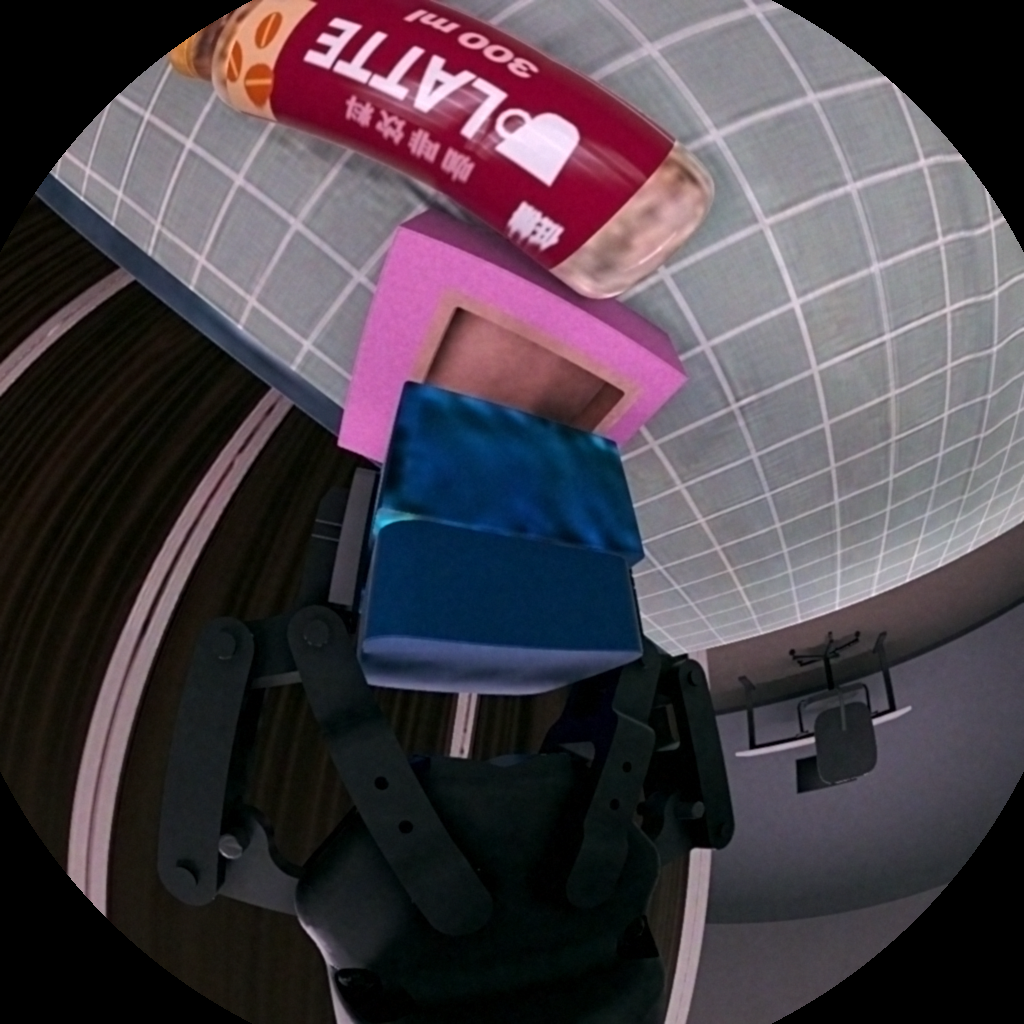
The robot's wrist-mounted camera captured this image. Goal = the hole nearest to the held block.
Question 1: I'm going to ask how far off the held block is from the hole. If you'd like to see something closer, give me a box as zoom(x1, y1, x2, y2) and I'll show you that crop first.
zoom(260, 170, 830, 740)
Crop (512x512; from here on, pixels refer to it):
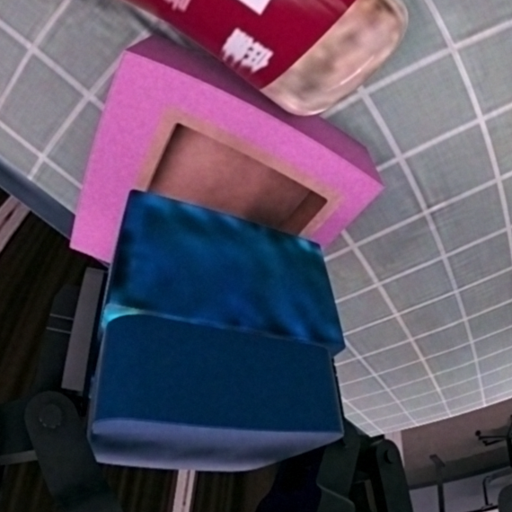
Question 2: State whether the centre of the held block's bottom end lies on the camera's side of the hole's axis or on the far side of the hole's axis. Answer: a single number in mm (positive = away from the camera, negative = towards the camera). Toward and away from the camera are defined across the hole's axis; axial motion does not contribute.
0.7
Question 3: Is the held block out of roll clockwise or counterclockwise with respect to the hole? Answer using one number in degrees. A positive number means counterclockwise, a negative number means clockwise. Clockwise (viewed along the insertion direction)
3.3
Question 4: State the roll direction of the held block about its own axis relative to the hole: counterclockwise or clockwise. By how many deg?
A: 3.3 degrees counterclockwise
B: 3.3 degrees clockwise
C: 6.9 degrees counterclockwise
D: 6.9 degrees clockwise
A
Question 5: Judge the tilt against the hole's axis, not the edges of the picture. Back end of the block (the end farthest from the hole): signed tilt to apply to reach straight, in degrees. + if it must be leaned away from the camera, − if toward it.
-2.8°
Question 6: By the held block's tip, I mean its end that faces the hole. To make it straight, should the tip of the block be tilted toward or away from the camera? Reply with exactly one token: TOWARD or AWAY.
AWAY
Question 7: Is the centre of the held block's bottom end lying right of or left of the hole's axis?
Left
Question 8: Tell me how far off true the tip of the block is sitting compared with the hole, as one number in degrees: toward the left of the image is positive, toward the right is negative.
8.9°
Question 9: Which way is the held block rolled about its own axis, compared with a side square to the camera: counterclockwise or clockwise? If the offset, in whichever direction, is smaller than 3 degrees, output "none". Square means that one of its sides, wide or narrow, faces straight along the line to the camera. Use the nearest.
Clockwise
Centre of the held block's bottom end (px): (198, 278)
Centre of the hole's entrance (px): (218, 219)
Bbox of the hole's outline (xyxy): [125, 121, 329, 291]
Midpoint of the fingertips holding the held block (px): (202, 311)
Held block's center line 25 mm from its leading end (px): (198, 340)
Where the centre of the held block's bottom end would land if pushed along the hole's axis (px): (211, 219)
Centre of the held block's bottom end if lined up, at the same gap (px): (206, 278)
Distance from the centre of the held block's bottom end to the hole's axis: 3.0 mm
